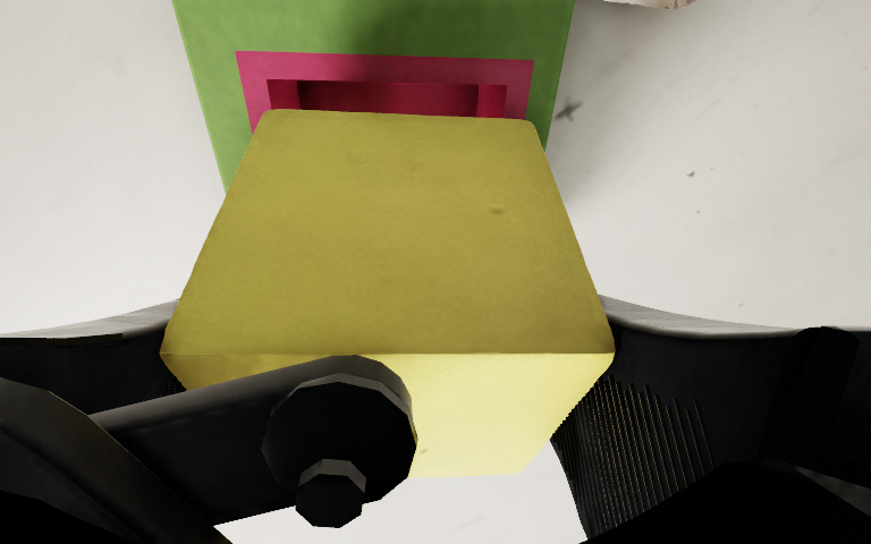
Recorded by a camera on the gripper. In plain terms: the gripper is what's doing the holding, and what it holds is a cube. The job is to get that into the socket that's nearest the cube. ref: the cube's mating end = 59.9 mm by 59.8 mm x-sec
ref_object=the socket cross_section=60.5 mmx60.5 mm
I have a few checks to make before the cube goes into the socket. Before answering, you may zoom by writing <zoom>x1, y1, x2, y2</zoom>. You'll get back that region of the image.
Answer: <zoom>140, 0, 660, 520</zoom>
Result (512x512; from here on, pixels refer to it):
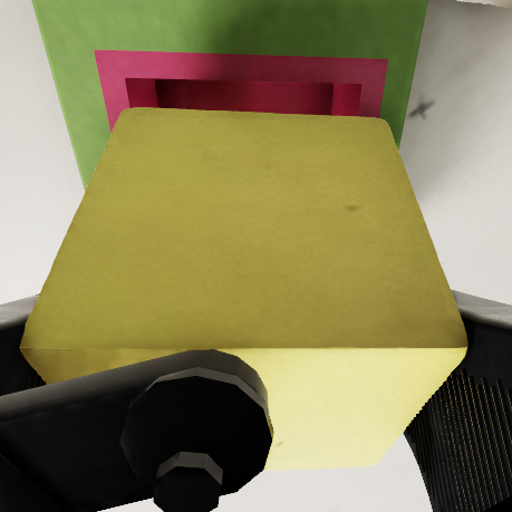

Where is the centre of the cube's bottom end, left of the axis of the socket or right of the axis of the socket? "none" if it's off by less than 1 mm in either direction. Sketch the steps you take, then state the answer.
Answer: Leading end at [256, 211], socket at [248, 190]
Gap along the axis ≈ 10.0 mm
Pushed straight in, it lands at [255, 195]
Its miss has a component of 6.8 px right
Scale that way ≈ 3.35 px/mm
Offset = 6.8 / 3.35 = 2.0 mm
So: right

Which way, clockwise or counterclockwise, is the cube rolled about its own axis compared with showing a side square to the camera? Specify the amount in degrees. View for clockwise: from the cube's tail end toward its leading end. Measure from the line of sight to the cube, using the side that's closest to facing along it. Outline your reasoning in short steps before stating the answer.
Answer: Across its leading end, its midline runs from [147, 209] to [361, 213]
Square to the camera, that would run from [147, 208] to [361, 214]
So it's rolled about 0°
So: 0°

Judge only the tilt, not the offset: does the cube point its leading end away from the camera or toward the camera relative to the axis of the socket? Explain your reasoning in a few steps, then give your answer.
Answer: Leading end at [256, 211]
30 mm back along its center line: [255, 297]
If it were straight, that would be at [261, 275]
The difference has a component of 24.2 px away from the camera
At about 3.46 px/mm, that's 24.2 / 3.46 = 7.0 mm
Its tail end leans asin(7.0 / 30) = 13° that way, so its leading end points toward the camera
So: toward

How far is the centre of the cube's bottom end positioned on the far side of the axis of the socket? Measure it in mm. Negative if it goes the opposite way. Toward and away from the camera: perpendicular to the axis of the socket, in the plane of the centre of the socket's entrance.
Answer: +1.9

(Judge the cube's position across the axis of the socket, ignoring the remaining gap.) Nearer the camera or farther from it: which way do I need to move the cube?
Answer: Nearer the camera.

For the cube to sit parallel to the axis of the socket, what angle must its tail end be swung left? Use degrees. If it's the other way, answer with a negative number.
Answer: -3
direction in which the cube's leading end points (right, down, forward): [-0.05, -0.76, 0.65]
